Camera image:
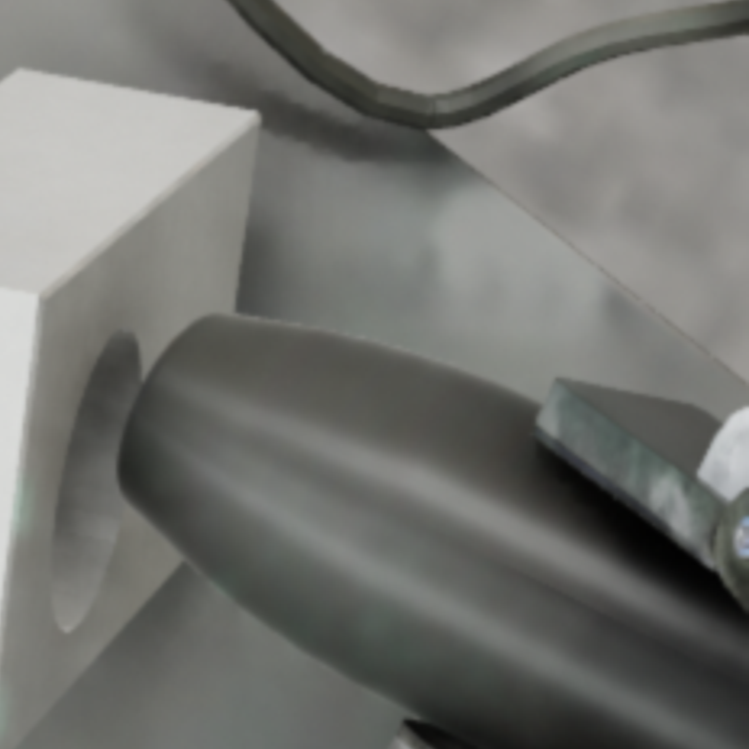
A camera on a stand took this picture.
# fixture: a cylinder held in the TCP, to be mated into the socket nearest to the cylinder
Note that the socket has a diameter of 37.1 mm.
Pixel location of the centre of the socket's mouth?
(96, 479)

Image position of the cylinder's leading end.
(164, 404)

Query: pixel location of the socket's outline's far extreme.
(129, 484)

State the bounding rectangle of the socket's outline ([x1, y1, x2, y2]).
[50, 327, 141, 631]

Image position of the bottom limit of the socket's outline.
(66, 631)

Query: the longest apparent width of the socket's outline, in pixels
310 px

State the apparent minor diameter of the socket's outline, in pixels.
68 px

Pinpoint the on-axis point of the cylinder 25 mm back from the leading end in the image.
(346, 494)

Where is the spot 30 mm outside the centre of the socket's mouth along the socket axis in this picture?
(339, 528)

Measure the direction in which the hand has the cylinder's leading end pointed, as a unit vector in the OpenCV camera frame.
[-0.83, -0.45, 0.33]

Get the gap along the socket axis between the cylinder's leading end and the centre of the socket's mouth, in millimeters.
7.4 mm

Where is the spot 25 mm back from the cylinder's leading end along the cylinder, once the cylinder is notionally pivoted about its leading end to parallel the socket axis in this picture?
(369, 444)

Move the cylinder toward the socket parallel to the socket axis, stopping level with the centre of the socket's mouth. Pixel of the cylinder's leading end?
(104, 392)

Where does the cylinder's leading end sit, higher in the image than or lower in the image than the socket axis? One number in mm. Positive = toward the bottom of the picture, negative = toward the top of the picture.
-10.4

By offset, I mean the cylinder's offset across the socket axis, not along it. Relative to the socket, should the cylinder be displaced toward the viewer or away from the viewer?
Away from the viewer

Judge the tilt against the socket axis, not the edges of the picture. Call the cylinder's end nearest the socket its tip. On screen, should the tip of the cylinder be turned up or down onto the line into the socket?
down

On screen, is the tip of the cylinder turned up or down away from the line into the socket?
up

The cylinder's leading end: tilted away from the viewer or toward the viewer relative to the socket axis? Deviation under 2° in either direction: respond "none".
away

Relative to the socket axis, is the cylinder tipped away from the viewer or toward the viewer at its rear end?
toward

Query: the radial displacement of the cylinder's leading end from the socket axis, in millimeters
11.5 mm
